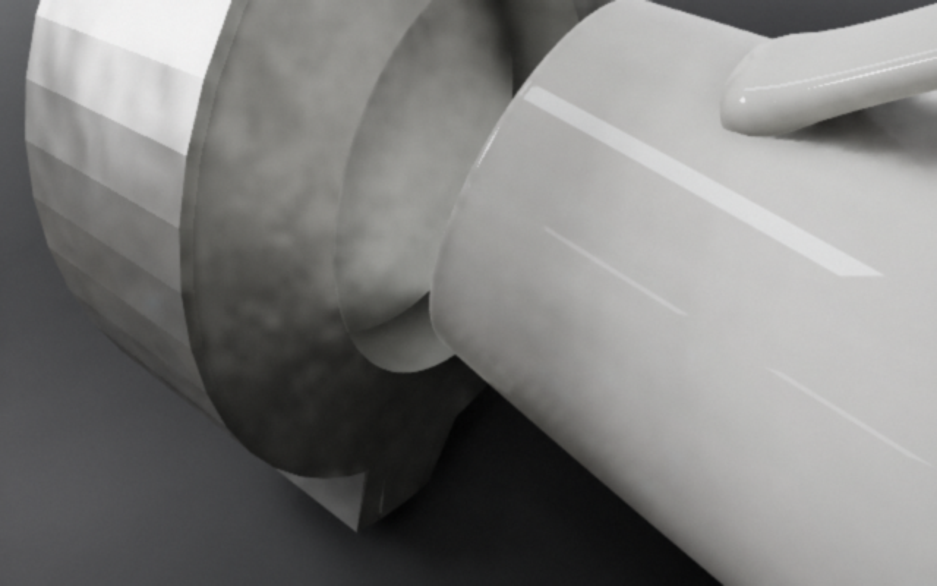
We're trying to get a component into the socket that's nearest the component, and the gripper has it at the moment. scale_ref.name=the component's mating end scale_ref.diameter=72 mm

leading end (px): (547, 189)
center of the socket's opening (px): (483, 187)
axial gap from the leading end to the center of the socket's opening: 10.0 mm
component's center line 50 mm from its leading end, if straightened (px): (836, 294)
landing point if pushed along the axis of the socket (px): (502, 173)
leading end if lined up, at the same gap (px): (529, 205)
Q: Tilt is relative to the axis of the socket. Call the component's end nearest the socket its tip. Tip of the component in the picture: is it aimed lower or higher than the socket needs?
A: higher
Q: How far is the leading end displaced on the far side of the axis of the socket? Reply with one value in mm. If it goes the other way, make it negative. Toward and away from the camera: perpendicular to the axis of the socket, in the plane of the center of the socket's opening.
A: 5.1
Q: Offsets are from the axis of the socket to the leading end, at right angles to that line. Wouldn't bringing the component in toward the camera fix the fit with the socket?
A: Yes
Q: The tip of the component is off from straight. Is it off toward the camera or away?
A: toward
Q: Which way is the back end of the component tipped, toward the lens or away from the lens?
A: Away from the lens
